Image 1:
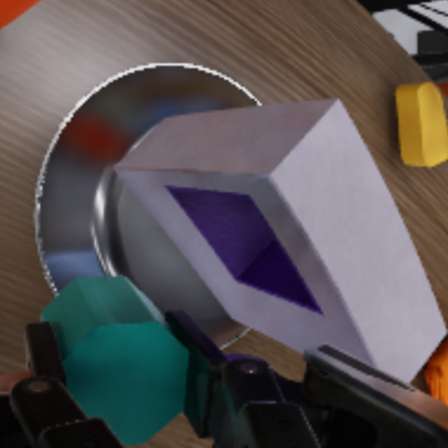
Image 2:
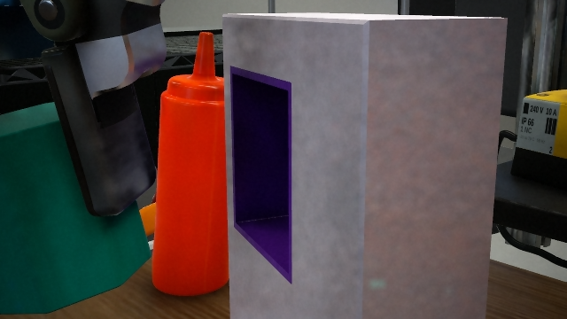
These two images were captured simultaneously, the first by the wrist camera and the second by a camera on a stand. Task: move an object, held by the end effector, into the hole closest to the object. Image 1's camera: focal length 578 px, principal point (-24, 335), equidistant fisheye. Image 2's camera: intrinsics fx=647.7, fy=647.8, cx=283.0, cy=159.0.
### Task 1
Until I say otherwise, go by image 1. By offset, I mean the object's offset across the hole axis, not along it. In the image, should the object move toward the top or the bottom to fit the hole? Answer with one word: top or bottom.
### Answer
bottom

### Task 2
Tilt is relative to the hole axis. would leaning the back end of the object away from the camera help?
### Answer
no

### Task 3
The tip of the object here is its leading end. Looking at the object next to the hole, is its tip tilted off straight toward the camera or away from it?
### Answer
Its tip is tilted off toward the camera.

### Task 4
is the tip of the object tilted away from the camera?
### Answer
no

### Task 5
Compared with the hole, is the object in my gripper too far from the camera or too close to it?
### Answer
It's too close to the camera.
